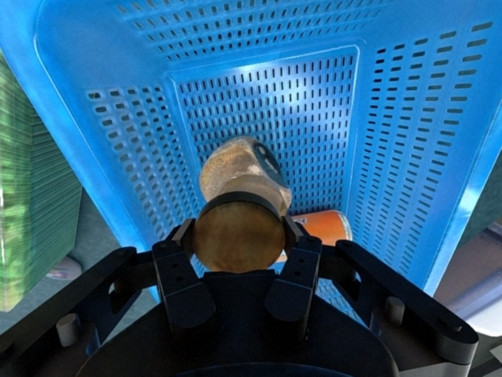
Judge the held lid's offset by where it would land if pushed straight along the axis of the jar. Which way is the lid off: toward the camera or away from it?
Away from the camera, 7.1 mm.
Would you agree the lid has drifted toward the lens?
No
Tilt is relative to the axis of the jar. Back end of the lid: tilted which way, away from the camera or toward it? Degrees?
Toward the camera, 5°
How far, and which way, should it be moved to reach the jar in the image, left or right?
10.2 mm right
